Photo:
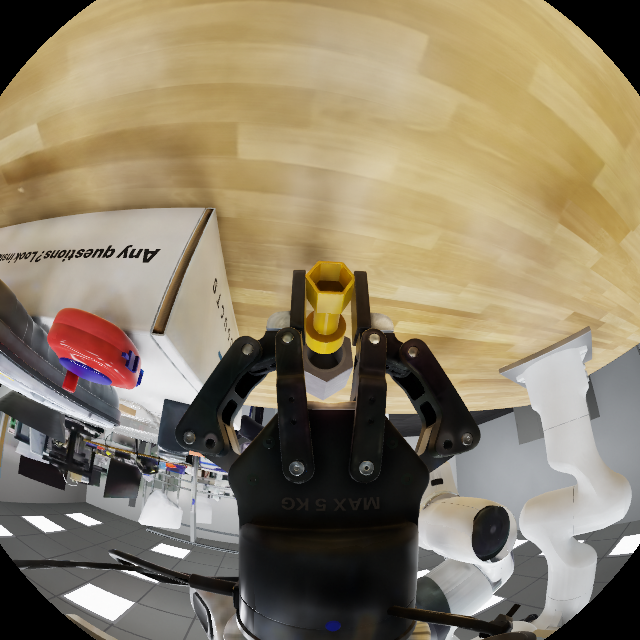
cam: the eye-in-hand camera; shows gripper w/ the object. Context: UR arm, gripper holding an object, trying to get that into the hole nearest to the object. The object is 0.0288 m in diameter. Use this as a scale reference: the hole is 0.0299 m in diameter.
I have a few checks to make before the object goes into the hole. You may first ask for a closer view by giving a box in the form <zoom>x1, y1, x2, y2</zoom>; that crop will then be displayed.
<zoom>250, 270, 400, 420</zoom>
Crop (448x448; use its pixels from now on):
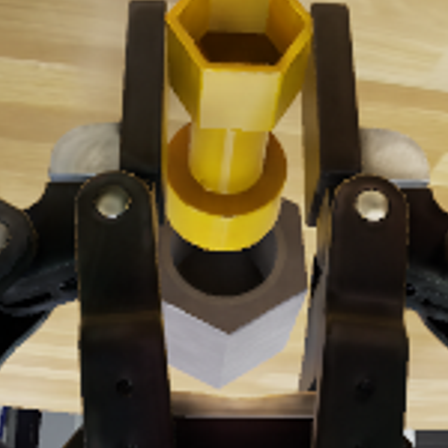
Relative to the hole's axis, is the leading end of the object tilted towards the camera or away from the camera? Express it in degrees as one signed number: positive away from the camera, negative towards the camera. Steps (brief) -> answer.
If it were straight, the object would be seen about 29° from end-on
It's seen about 30° from end-on
Its back end leans 30 - 29 = 1° away from the camera, so its leading end points towards the camera
Answer: -1
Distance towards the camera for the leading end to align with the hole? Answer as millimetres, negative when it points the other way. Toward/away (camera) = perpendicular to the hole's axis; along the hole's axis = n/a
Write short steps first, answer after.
Leading end at [221, 200], hole at [224, 247]
Gap along the axis ≈ 27.7 mm
Pushed straight in, it lands at [216, 247]
Its miss has a component of 1.5 px towards the camera
Scale that way ≈ 3.24 px/mm
Offset = 1.5 / 3.24 = 0.5 mm
Answer: -0.5
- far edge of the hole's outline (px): [230, 200]
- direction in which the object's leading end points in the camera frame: [-0.04, 0.56, 0.83]
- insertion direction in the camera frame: [-0.04, 0.53, 0.85]
